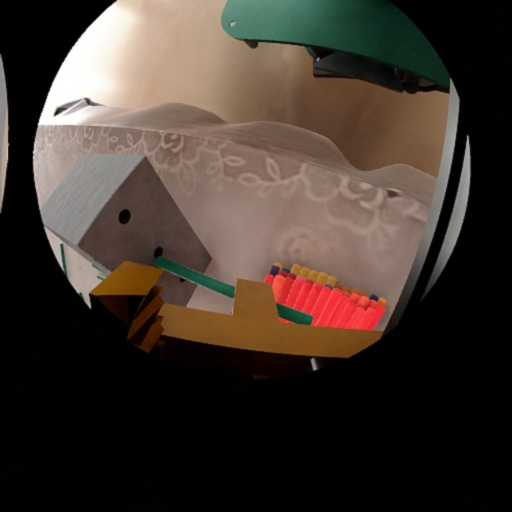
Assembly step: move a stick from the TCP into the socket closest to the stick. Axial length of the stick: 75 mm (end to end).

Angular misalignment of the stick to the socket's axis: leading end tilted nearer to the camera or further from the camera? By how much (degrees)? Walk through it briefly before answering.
If it were straight, the stick would be seen about 49° from end-on
It's seen about 51° from end-on
Its back end leans 51 - 49 = 2° further from the camera, so its leading end points nearer to the camera
Answer: nearer, 2°

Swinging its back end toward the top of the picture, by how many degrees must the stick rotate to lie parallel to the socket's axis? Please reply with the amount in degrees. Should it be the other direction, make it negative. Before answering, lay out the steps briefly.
Leading end at (158, 260)
50 mm back along its center line: (251, 299)
If it were straight, that would be at (250, 298)
The difference has a component of 0.9 px toward the bottom of the picture
At about 2.55 px/mm, that's 0.9 / 2.55 = 0.4 mm
Its back end leans asin(0.4 / 50) = 0° that way
Answer: 0
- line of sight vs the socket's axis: 49°
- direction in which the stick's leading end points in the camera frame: [-0.90, -0.30, 0.32]
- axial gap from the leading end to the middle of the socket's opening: 2.4 mm
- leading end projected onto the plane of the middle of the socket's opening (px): (154, 259)
